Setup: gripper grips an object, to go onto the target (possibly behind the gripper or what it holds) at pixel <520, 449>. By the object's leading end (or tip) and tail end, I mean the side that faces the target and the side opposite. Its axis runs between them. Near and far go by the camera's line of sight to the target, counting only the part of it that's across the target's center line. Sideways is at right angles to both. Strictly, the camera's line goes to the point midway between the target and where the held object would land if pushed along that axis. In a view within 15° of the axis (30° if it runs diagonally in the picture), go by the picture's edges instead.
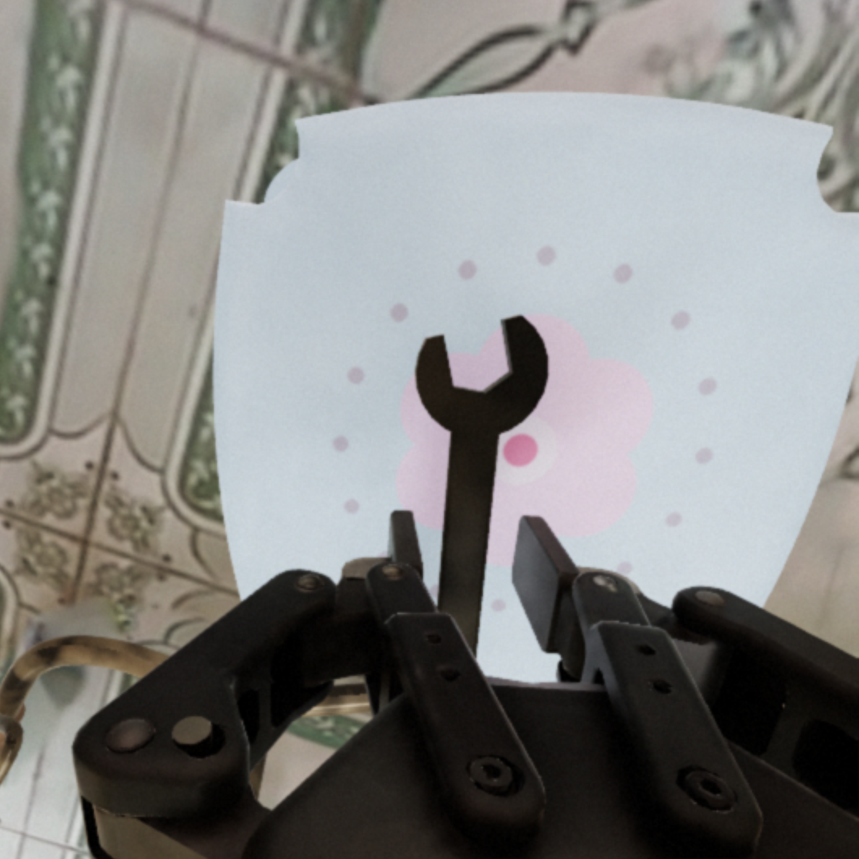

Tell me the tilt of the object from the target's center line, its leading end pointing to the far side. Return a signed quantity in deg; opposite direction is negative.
3
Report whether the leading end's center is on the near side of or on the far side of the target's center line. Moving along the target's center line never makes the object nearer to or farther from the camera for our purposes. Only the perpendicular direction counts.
far side
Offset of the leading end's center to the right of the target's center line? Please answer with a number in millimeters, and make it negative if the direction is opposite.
-31.3
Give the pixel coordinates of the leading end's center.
(464, 561)
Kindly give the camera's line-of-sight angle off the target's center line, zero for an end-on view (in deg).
22°
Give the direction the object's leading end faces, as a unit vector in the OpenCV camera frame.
[0.05, -0.29, 0.95]
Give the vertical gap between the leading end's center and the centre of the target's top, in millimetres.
36.5 mm
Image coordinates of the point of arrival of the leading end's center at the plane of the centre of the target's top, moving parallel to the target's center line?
(448, 512)
